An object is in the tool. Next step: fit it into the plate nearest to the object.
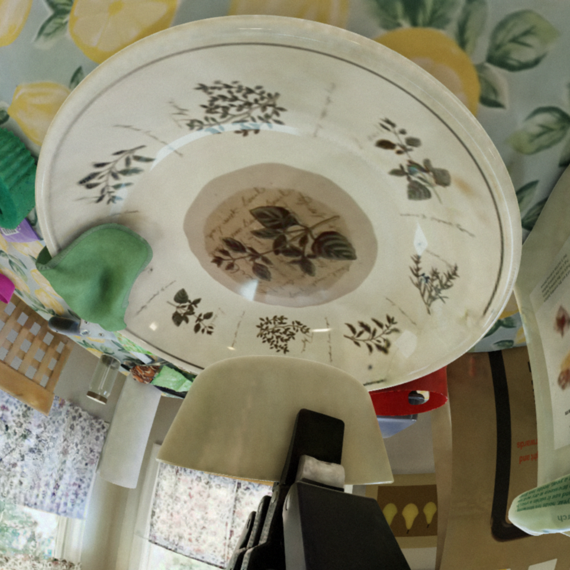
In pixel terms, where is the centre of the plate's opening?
(250, 313)
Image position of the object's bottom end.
(282, 385)
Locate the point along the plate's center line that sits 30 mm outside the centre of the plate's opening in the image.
(240, 354)
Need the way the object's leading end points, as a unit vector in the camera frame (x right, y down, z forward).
[0.08, -0.81, 0.58]
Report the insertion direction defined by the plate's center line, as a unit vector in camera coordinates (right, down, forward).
[0.14, -0.81, 0.56]
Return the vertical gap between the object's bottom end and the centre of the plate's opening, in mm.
36
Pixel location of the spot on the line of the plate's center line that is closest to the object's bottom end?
(238, 362)
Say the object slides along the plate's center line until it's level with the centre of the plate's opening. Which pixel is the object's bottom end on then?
(289, 340)
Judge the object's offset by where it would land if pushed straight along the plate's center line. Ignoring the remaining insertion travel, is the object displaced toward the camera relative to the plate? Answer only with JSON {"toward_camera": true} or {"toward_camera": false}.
{"toward_camera": false}
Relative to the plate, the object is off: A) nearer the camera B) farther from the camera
B
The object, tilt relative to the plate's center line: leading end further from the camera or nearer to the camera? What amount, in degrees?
1.3° further
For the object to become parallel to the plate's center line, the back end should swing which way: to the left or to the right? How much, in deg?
3.0° left
